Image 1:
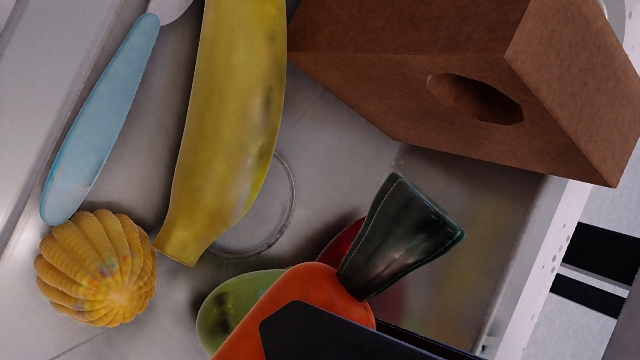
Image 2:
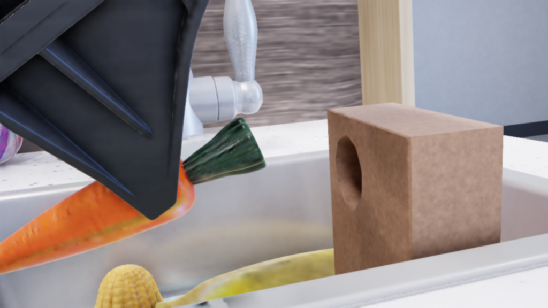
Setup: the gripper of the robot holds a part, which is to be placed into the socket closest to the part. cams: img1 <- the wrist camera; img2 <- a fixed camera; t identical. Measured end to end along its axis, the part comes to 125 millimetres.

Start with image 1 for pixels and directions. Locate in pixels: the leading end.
(432, 199)

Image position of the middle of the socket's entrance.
(473, 100)

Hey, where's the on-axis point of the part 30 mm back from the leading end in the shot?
(347, 285)

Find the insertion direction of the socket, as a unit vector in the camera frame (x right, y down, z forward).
[0.45, -0.89, 0.09]

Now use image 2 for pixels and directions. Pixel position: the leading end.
(255, 140)

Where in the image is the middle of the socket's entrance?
(348, 171)

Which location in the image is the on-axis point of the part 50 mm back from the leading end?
(143, 193)

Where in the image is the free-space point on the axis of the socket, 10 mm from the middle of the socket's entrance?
(324, 174)

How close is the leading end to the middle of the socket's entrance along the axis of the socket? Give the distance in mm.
34 mm

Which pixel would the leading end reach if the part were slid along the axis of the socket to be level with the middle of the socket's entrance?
(334, 131)

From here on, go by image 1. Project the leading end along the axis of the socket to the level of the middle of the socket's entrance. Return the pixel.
(491, 76)

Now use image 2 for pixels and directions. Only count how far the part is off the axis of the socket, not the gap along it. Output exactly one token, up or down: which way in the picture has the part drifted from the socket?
up

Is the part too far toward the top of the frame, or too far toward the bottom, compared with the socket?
Too far toward the top

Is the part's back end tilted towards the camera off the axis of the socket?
no

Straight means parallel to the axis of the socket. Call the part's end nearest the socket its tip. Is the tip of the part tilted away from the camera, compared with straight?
No

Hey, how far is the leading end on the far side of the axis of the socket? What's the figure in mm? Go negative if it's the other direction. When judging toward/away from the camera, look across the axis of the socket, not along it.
10

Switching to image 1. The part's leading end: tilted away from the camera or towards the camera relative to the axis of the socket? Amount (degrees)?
towards, 9°

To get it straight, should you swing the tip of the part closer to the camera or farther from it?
farther

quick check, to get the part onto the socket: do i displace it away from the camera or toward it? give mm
away from the camera, 20 mm
